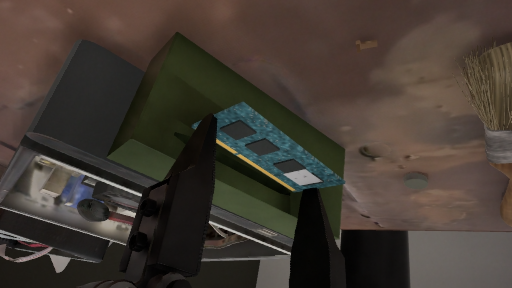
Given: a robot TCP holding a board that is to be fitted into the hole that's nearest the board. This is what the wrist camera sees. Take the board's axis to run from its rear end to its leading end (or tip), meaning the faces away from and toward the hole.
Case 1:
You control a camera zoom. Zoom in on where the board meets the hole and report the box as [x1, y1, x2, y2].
[110, 38, 360, 288]
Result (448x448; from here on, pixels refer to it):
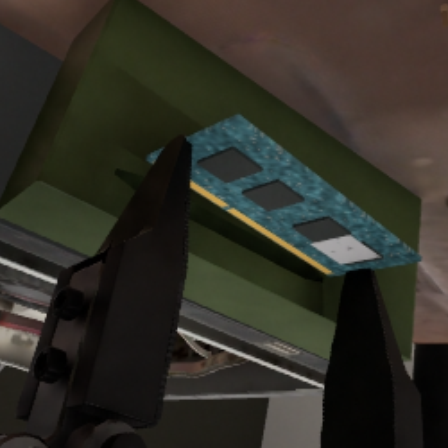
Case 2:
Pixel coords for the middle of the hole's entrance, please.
(230, 231)
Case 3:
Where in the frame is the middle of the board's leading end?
(249, 223)
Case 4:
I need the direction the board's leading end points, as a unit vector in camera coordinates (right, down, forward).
[-0.72, 0.23, 0.66]
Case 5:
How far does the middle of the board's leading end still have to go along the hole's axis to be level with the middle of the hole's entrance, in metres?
0.0057 m
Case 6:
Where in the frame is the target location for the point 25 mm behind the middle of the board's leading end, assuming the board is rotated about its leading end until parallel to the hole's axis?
(317, 198)
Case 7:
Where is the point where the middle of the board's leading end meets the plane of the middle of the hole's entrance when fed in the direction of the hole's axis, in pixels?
(235, 228)
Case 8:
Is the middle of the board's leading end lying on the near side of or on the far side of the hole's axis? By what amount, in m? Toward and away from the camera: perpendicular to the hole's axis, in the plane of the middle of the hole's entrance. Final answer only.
far side, 0.0020 m
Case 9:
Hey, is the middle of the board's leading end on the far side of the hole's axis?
yes
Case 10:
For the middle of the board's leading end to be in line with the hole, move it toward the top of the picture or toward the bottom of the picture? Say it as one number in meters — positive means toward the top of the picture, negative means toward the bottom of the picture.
-0.0003
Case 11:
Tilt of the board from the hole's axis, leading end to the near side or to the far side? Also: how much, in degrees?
near side, 5°
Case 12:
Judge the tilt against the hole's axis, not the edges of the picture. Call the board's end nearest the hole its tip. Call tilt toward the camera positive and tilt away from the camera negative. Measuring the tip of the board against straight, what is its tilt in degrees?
+5°
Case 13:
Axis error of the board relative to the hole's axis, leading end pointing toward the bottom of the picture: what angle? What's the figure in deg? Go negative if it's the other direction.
-4
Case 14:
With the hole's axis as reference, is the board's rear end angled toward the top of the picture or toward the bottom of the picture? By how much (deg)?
down, 4°
